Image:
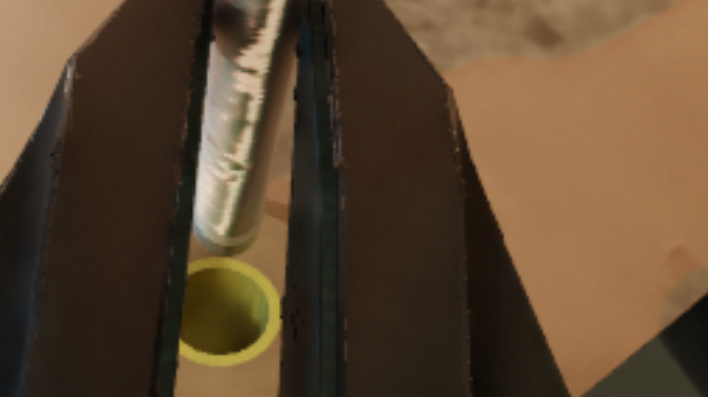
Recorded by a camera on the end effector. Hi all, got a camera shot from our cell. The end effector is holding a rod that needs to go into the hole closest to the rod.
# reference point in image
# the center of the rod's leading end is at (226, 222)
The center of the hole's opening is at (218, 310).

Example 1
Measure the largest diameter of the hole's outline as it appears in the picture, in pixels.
103 px
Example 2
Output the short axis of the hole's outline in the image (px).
88 px
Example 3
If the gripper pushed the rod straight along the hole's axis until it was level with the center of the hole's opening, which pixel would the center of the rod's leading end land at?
(218, 298)
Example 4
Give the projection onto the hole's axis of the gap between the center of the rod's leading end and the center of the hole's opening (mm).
13.7 mm
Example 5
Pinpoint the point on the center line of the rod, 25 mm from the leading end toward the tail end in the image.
(235, 162)
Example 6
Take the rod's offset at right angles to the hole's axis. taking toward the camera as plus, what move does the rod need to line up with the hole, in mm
+1.5 mm
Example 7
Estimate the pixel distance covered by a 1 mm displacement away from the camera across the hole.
7.9
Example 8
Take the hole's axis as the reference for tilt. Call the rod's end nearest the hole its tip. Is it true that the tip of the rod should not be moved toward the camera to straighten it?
No
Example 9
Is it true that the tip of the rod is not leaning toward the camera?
Yes
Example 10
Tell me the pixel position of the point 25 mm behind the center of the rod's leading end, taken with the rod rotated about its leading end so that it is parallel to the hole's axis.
(242, 66)
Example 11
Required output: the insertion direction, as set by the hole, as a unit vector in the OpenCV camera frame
[-0.10, 0.75, 0.65]
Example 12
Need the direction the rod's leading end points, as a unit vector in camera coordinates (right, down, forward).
[-0.08, 0.43, 0.90]
